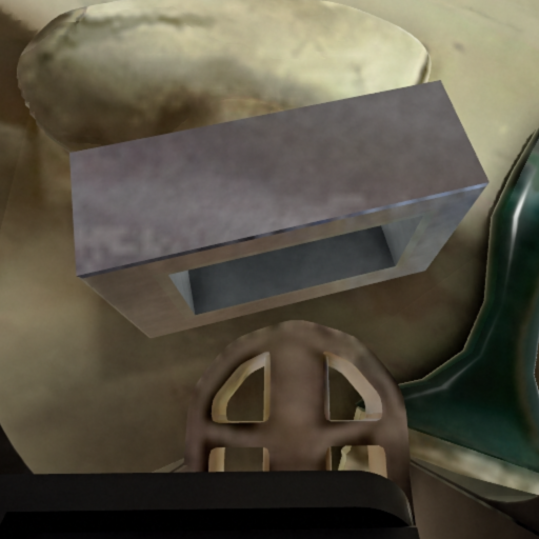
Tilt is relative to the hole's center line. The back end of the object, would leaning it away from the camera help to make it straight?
No

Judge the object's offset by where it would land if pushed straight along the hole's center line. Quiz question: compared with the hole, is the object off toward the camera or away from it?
Away from it

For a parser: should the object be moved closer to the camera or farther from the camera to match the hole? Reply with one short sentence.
It should be moved closer to the camera.

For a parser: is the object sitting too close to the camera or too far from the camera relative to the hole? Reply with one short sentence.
It is too far from the camera.

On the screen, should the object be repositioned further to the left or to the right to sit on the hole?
It should be repositioned further to the right.

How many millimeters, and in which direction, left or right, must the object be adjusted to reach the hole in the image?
5.0 mm, right

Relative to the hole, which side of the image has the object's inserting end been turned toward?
Right
